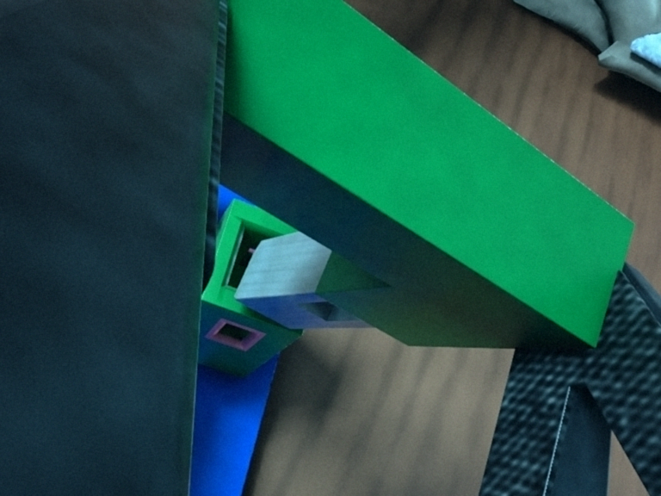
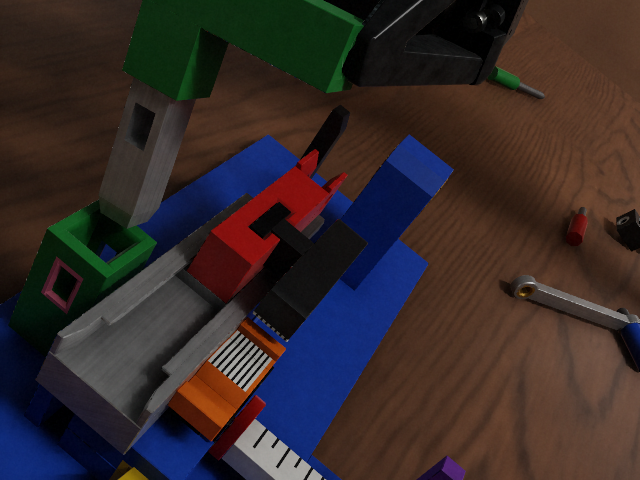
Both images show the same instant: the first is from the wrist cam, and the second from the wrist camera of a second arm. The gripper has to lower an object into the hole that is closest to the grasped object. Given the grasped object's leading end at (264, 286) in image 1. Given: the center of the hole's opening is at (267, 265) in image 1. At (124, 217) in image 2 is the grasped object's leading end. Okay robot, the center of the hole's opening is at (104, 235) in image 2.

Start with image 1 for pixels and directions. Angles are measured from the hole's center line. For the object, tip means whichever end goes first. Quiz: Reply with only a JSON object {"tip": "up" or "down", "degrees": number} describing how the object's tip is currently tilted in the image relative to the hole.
{"tip": "up", "degrees": 13.0}

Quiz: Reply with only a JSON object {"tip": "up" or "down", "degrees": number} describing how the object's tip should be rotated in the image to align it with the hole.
{"tip": "down", "degrees": 13.0}

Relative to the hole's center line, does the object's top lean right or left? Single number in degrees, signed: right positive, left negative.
9.2

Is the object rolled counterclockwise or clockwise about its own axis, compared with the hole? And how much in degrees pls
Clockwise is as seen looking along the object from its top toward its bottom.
4.7° clockwise

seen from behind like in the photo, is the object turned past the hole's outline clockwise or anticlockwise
clockwise

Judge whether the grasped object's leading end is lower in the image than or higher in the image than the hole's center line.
lower

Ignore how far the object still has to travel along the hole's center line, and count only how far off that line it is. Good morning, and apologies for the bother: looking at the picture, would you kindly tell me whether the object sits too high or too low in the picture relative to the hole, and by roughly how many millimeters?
Too low, by 6.6 mm
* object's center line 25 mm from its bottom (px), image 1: (320, 279)
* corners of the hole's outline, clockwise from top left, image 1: (243, 221), (309, 246), (292, 310), (223, 285)
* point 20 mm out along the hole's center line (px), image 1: (296, 233)
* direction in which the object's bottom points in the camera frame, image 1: [-0.49, 0.10, 0.86]
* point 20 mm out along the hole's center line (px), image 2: (125, 191)
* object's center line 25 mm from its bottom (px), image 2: (146, 147)
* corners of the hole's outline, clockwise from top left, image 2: (67, 229), (101, 209), (140, 240), (107, 262)
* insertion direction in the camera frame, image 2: [-0.49, 0.66, 0.57]
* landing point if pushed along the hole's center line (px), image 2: (119, 227)
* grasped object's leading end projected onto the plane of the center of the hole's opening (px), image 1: (258, 292)

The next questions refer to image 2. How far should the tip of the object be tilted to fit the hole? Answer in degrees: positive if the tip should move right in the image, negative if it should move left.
-7.1°
